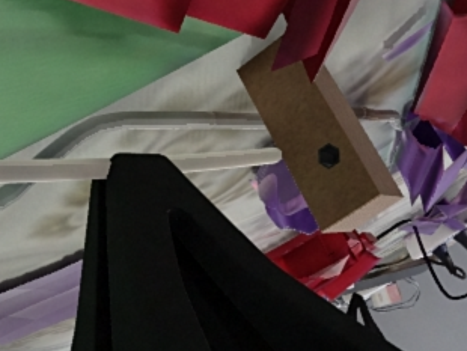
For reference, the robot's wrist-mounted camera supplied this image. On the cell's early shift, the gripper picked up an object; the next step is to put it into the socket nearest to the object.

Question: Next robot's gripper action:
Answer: Swing the object's back end 10.3° toward the top of the picture and 5.6° to the near side, pivoting on its leading end. Move the object 3.1 mm toward the top of the picture and 9.2 mm to the near side. Then guide it straight in.
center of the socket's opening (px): [328, 156]
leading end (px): [276, 155]
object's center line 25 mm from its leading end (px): [219, 160]
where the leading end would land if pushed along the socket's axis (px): [297, 159]
